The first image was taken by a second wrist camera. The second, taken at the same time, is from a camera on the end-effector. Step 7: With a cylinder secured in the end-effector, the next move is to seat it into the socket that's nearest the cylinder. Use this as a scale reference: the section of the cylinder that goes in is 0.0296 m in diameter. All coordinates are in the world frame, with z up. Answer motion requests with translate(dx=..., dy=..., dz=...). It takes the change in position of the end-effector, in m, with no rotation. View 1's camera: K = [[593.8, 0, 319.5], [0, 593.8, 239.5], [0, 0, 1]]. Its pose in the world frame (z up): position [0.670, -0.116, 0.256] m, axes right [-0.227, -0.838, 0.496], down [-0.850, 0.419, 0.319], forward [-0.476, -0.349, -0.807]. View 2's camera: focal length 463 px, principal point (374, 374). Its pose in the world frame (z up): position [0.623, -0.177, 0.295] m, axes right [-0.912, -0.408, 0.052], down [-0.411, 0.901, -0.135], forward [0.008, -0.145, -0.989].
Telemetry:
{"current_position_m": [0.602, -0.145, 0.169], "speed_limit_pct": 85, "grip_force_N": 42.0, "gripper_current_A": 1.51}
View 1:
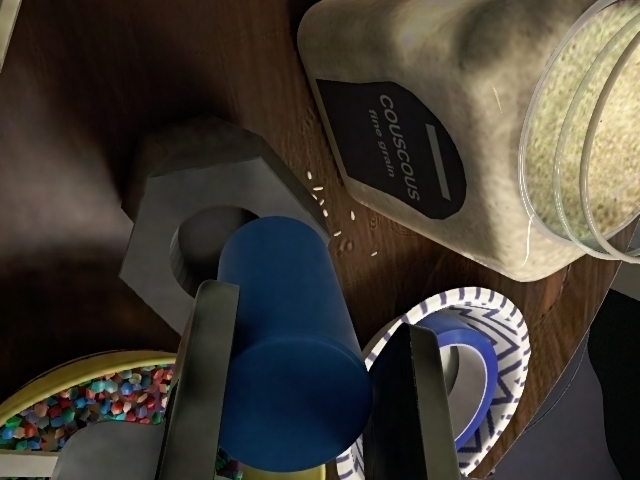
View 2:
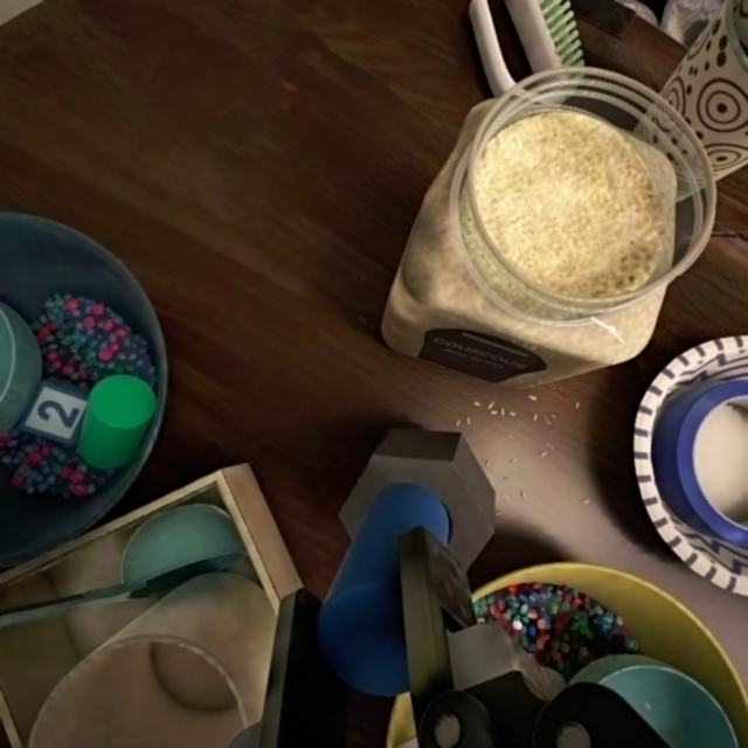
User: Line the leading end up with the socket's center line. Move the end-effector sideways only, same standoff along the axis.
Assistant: translate(dx=-0.004, dy=0.016, dz=-0.006)
